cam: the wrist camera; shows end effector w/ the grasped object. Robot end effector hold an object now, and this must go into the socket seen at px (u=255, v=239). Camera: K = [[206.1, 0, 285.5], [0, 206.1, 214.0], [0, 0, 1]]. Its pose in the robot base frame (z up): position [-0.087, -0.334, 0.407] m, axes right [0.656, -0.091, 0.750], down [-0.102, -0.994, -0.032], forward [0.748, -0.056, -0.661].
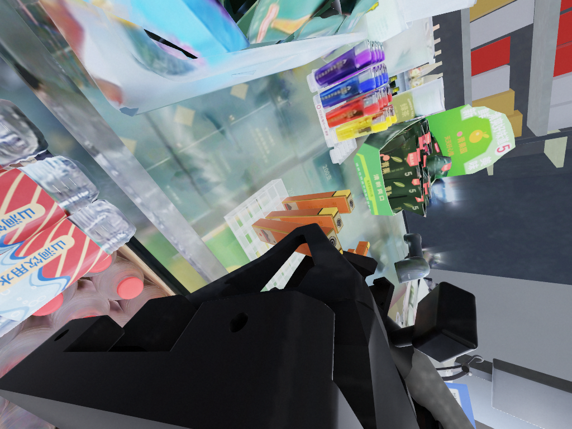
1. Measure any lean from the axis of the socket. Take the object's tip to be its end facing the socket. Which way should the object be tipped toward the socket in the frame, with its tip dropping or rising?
dropping
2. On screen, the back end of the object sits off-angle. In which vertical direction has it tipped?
Down
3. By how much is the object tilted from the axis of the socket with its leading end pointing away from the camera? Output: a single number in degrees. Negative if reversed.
11.1
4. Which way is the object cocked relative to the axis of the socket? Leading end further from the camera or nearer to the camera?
further
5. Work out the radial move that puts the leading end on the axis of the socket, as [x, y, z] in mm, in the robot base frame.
[-2.5, -8.7, 0.0]
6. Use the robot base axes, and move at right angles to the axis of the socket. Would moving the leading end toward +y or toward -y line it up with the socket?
-y
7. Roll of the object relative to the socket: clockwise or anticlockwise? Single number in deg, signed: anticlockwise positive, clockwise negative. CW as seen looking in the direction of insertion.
1.2
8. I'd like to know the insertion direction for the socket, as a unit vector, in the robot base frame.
[0.00, 0.00, -1.00]
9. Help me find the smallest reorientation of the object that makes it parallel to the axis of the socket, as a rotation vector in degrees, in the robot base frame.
[-4, 12, 0]
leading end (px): (260, 229)
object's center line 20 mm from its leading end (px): (273, 232)
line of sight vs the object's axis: 30.7°
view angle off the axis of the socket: 40.2°
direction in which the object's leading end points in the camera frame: [-0.60, -0.05, 0.80]
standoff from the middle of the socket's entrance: 6 mm
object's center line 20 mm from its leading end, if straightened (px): (277, 229)
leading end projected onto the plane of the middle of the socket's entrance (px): (256, 229)
